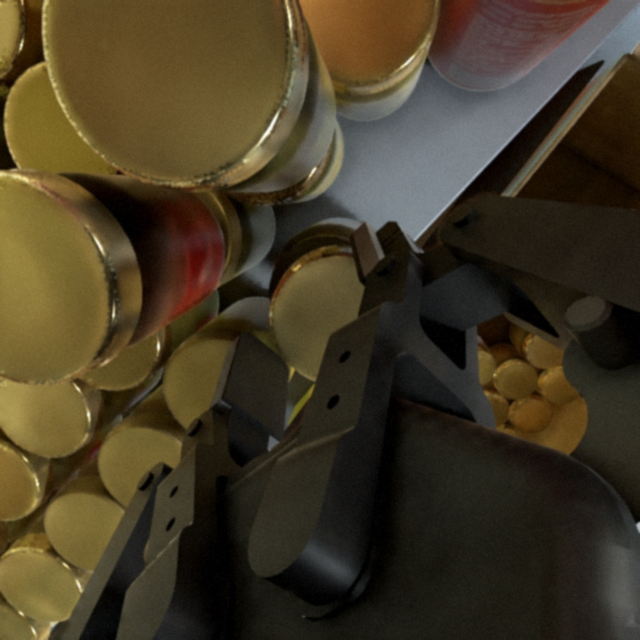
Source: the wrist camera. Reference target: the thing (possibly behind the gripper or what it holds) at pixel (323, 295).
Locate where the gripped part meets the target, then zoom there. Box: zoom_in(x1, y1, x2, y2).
zoom_in(240, 170, 490, 420)
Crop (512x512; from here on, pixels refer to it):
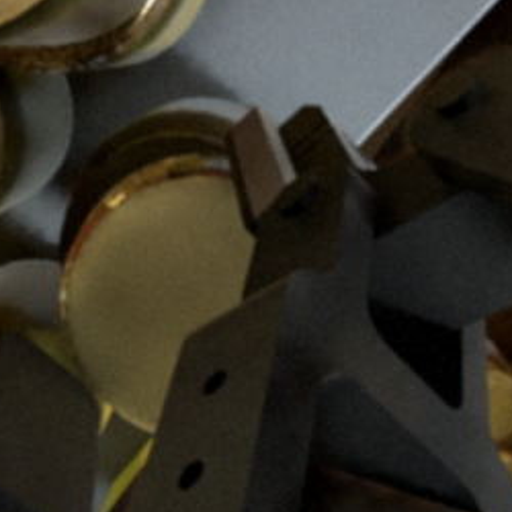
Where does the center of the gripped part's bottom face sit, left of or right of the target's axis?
Right
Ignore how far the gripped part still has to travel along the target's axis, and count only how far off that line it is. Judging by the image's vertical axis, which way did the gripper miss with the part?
Down
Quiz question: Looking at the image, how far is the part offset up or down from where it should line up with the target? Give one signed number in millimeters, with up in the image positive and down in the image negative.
-5 mm
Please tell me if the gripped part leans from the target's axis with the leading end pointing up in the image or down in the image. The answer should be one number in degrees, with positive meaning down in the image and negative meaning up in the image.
-3.6
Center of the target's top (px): [170, 256]
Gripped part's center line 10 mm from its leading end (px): [202, 315]
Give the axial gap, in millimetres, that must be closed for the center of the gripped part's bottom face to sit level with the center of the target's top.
Unclear when looking along the axis: roughly 5 to 22 mm. A side view would settle it.
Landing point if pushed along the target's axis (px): [212, 282]
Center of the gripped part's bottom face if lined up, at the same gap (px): [164, 268]
